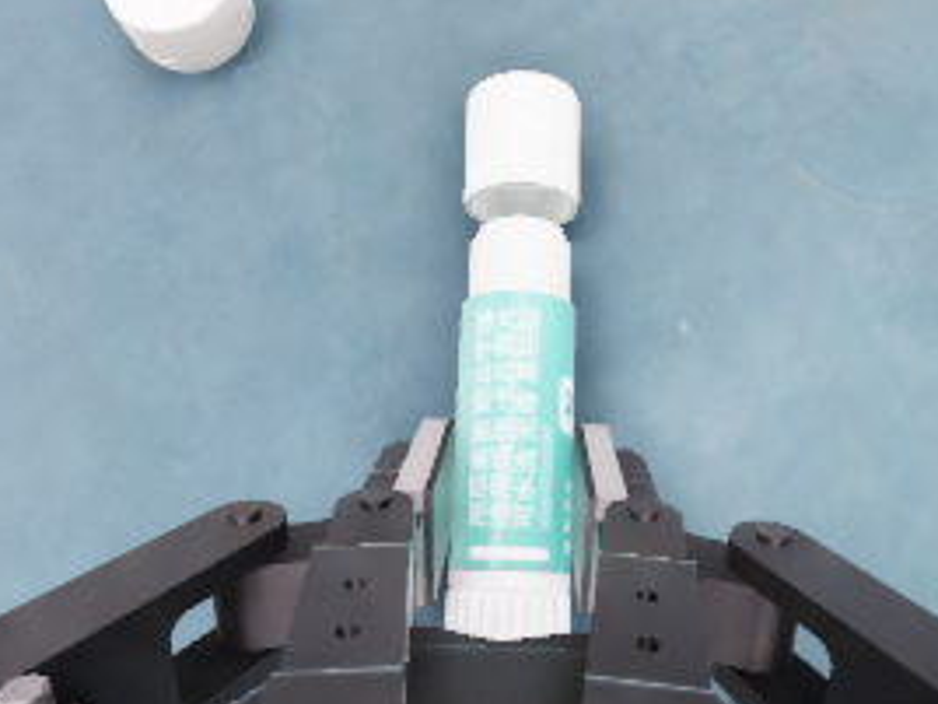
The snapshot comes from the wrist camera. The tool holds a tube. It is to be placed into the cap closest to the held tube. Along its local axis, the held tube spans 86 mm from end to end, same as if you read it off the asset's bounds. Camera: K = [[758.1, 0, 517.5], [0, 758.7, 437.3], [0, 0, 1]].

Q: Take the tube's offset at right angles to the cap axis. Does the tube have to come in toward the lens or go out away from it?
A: out
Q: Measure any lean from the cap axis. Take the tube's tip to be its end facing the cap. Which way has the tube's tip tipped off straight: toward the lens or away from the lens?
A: Away from the lens, by 2.3°.
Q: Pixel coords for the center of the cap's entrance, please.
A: (521, 208)
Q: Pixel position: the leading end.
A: (521, 235)
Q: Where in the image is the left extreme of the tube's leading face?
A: (478, 234)
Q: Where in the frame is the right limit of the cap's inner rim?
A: (570, 209)
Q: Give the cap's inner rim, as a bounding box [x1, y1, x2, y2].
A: [472, 185, 569, 228]
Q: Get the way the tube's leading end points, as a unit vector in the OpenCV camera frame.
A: [0.03, -0.98, 0.18]
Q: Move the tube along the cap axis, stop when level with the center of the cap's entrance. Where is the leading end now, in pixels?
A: (521, 203)
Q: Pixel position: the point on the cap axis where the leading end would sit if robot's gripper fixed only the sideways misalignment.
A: (520, 240)
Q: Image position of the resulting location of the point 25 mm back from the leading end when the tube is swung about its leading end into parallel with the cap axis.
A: (518, 348)
